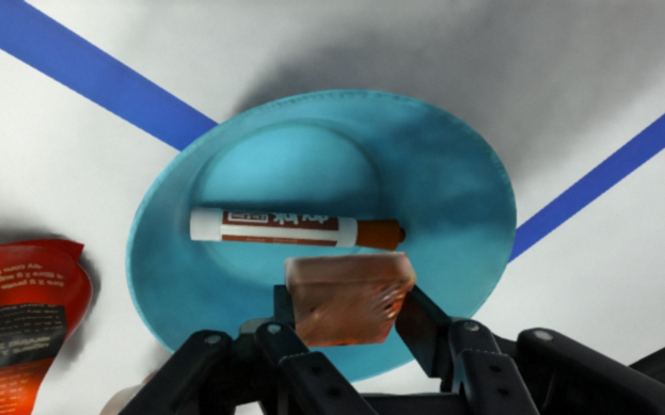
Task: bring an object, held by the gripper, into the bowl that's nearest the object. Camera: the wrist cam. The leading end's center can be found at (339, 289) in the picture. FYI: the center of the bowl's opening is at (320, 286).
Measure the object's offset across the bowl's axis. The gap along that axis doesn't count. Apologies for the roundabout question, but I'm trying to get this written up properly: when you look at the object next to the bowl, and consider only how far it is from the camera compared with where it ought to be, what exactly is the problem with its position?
It's too close to the camera
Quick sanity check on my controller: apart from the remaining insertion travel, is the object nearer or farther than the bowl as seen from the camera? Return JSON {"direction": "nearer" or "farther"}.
{"direction": "nearer"}
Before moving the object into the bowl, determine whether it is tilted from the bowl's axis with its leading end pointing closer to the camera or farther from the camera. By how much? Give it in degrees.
Closer, 1 deg
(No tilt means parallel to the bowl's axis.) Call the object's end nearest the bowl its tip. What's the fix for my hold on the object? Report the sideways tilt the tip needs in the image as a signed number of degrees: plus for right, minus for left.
-2°
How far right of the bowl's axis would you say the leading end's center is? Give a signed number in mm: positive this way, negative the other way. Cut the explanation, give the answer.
7.8
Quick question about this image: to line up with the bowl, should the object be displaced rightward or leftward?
It should be displaced leftward.
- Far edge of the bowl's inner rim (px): (349, 380)
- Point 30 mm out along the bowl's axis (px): (334, 337)
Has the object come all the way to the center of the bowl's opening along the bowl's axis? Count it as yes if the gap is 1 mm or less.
No
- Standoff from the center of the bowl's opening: 6.9 mm
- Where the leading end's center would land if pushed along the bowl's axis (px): (336, 279)
